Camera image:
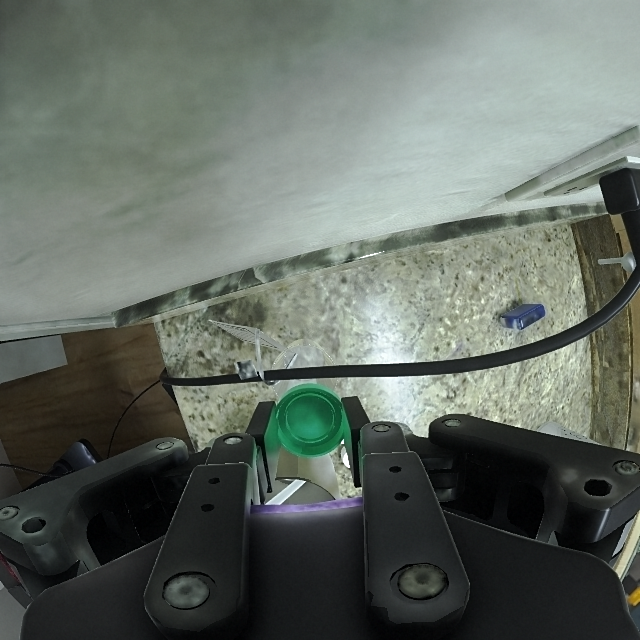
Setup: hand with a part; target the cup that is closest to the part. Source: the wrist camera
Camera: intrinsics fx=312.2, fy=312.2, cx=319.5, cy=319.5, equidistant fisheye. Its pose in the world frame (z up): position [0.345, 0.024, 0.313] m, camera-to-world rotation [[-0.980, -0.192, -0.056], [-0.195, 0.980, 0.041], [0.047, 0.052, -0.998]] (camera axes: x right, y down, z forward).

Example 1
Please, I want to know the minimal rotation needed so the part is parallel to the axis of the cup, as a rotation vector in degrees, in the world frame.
[-2, -1, 0]
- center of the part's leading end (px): (309, 416)
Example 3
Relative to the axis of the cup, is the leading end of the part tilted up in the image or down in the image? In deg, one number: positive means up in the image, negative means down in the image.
-2
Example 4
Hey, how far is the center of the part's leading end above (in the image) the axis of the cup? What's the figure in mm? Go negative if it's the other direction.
9.5
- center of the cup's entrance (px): (304, 377)
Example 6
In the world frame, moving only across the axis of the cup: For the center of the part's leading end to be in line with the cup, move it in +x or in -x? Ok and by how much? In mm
+x, 1.0 mm
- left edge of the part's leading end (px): (274, 416)
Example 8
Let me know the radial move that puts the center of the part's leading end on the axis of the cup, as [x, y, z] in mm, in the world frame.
[1.0, 9.9, 0.0]
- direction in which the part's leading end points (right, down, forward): [-0.03, -0.02, 1.00]
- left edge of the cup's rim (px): (271, 377)
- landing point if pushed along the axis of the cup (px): (307, 365)
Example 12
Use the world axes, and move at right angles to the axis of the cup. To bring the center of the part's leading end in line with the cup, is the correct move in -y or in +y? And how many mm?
+y, 9.9 mm
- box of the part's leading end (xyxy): [274, 382, 345, 448]
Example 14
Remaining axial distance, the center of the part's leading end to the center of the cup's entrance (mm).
Unclear from nearly end-on: about 100 to 126 mm. A side view would settle it.
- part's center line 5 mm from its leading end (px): (310, 420)
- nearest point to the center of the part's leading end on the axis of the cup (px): (303, 436)
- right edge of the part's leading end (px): (345, 416)
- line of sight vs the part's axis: 19°
